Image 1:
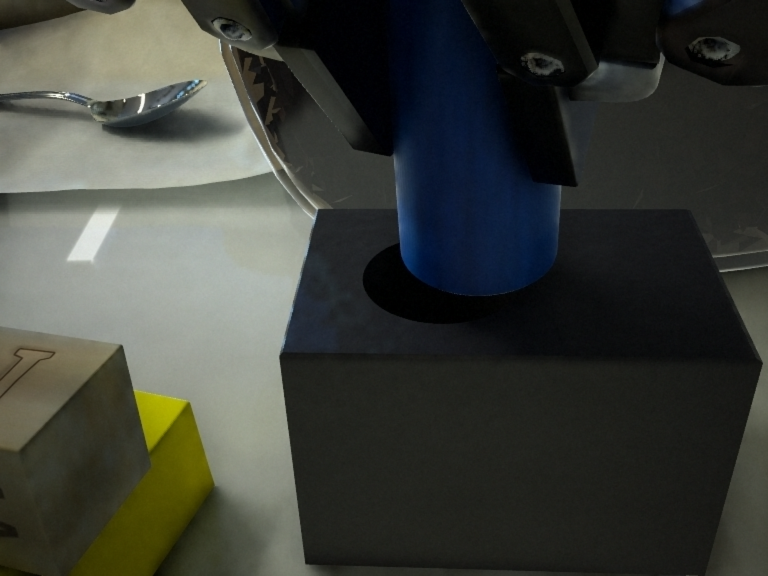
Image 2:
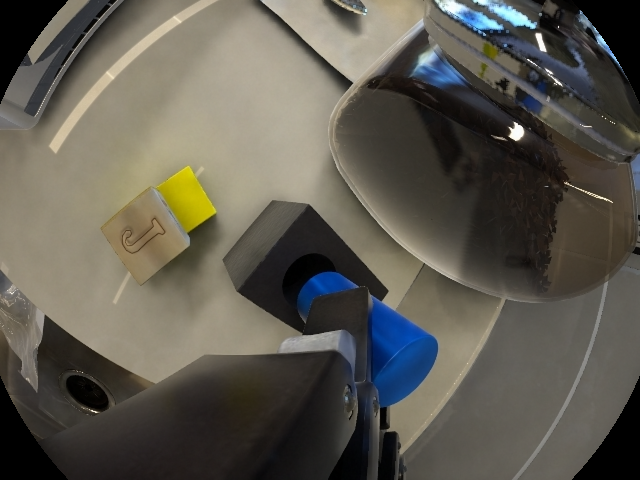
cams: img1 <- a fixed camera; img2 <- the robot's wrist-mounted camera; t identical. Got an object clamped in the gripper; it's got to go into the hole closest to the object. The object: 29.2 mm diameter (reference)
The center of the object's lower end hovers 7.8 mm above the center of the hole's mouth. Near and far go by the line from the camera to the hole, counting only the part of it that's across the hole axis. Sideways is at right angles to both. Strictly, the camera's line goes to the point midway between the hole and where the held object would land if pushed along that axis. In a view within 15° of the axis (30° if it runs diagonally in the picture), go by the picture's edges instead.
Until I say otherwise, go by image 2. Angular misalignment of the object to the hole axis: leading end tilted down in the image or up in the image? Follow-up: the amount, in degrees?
up, 4°
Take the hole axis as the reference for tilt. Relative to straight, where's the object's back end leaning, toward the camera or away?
It's leaning toward the camera.
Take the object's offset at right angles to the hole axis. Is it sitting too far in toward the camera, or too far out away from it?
Too far out away from it
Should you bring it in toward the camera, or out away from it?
In toward the camera
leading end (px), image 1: (478, 248)
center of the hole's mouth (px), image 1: (441, 276)
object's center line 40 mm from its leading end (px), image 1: (477, 44)
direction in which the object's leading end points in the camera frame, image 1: [0.07, 0.78, 0.62]
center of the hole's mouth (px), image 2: (311, 283)
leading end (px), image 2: (324, 299)
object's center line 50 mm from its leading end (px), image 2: (388, 358)
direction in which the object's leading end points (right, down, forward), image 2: [-0.42, -0.22, 0.88]
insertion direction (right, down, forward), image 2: [-0.49, -0.18, 0.85]
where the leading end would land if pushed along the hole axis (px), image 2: (316, 293)
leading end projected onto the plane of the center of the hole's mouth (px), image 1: (476, 283)
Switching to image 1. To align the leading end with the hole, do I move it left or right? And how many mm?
left, 6.9 mm
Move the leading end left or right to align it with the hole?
left
